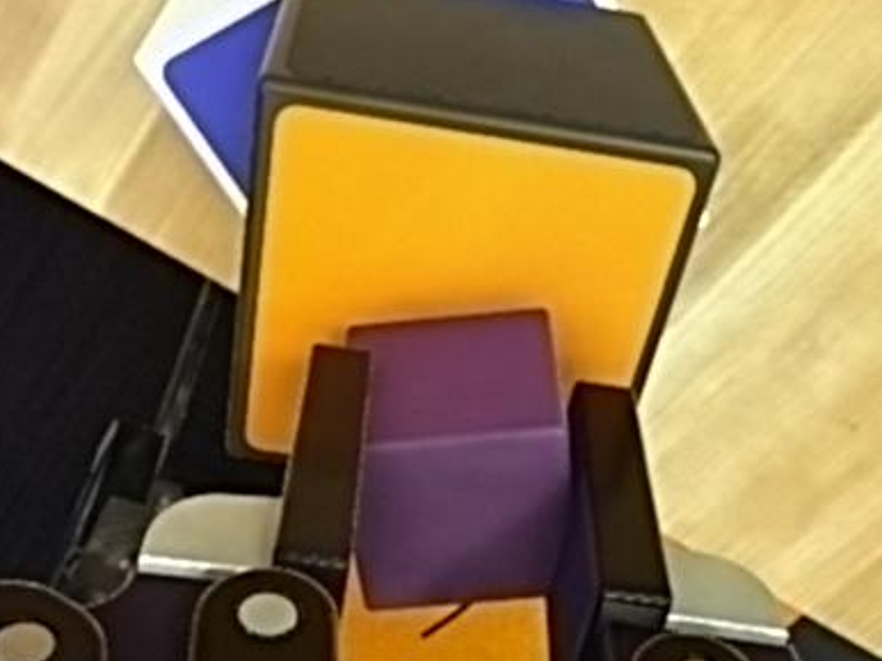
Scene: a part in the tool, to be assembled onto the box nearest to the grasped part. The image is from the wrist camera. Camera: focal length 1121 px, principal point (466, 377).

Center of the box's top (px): (455, 319)
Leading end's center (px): (457, 395)
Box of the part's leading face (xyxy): [345, 303, 559, 478]
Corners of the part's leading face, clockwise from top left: (345, 322), (548, 303), (559, 462), (374, 478)
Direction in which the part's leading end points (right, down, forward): [-0.02, -0.57, 0.82]
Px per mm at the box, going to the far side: 6.8
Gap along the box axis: 0.0015 m
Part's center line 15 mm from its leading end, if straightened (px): (461, 469)
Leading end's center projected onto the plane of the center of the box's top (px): (456, 388)
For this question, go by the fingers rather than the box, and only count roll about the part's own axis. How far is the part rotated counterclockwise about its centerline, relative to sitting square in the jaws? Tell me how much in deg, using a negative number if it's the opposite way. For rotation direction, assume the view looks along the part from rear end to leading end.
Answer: 16
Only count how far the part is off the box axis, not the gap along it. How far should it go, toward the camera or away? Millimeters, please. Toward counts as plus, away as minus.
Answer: +10.6 mm
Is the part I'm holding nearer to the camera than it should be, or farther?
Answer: It's farther than it should be.
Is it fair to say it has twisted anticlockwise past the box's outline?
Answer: Yes
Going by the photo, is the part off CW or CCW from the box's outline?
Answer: It's off 16° CCW.
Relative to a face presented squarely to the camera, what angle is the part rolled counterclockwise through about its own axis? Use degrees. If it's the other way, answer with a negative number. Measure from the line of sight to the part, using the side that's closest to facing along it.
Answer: 5
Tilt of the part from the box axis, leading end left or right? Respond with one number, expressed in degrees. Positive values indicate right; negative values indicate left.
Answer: 1
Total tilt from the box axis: 1°
